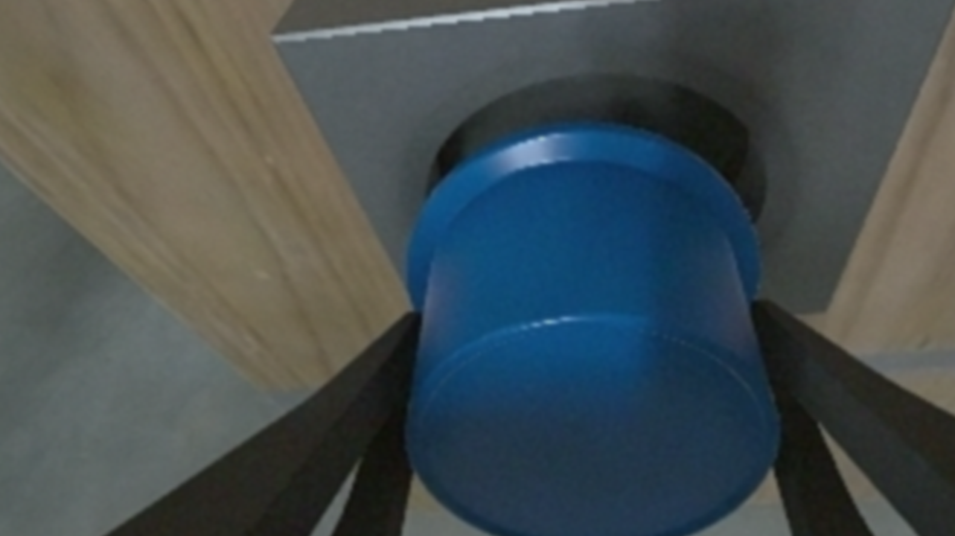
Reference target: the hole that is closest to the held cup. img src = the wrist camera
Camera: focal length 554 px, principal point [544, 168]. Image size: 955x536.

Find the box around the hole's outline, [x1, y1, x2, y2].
[425, 74, 766, 303]
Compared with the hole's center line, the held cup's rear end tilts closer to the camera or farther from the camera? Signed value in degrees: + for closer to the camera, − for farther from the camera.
16
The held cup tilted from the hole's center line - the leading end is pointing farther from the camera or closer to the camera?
Farther
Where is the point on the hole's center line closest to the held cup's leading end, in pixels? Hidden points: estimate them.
[597, 257]
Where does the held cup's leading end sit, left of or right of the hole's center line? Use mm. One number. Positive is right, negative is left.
-4.2
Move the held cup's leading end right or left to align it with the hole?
Right
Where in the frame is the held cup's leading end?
[580, 276]
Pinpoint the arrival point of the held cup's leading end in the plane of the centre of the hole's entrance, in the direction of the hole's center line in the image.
[578, 231]
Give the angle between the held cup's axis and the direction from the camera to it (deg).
40
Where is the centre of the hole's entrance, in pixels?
[593, 212]
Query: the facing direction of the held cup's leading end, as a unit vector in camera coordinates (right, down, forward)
[0.02, -0.48, 0.88]
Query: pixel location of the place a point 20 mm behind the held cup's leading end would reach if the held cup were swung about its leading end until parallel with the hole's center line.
[584, 354]
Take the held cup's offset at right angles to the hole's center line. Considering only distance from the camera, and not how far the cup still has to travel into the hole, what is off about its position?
It is too far from the camera
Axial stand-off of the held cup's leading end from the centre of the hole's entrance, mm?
13.7 mm
